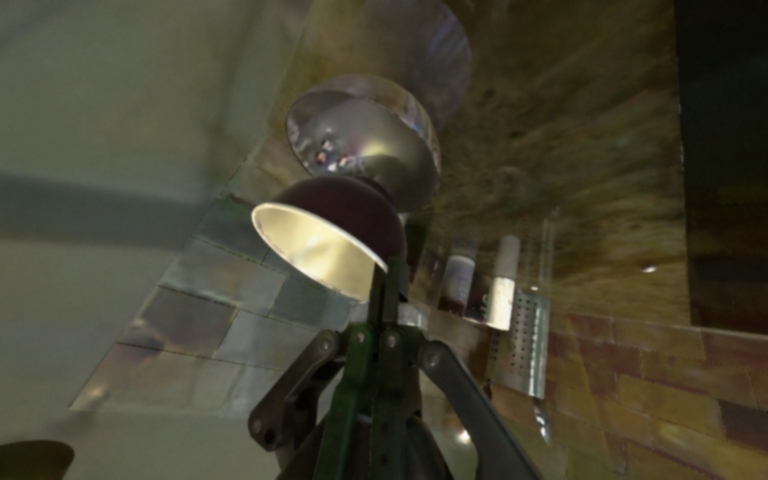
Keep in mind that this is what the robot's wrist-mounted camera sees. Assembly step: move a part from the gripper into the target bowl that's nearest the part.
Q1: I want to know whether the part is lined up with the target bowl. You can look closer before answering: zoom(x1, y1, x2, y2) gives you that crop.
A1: zoom(160, 0, 460, 300)
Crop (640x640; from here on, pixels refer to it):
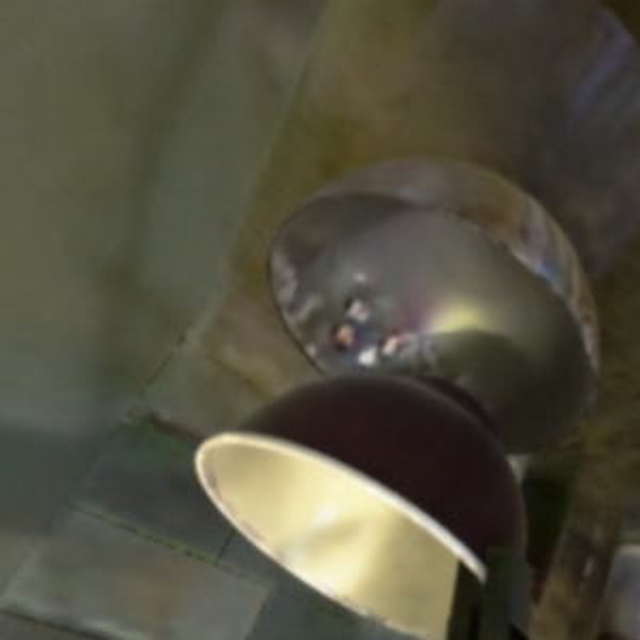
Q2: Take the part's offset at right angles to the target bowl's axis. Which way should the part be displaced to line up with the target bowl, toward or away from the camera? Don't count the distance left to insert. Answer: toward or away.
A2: toward
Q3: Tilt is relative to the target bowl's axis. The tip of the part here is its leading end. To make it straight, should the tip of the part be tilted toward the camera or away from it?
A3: The tip should be tilted 8° toward the camera.
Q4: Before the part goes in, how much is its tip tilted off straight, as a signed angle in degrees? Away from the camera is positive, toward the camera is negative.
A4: +8°
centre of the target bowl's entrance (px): (429, 362)
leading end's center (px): (442, 427)
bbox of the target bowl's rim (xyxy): [269, 199, 592, 453]
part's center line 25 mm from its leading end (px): (412, 472)
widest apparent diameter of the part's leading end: 131 px
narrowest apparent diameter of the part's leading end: 77 px
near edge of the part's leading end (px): (463, 389)
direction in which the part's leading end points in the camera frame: [0.41, -0.77, 0.50]
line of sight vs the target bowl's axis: 56°
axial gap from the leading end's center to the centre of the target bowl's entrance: 11 mm
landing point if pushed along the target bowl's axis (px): (451, 405)
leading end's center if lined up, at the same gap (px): (418, 385)
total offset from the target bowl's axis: 25 mm
